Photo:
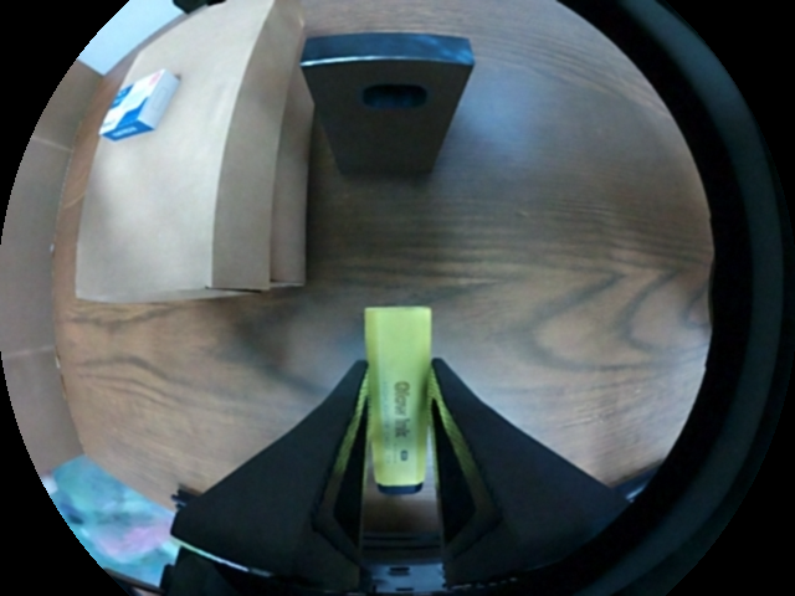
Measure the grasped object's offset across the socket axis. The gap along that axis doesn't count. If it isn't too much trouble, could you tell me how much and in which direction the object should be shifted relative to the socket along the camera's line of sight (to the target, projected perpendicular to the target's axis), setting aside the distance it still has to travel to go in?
8.2 mm toward the camera
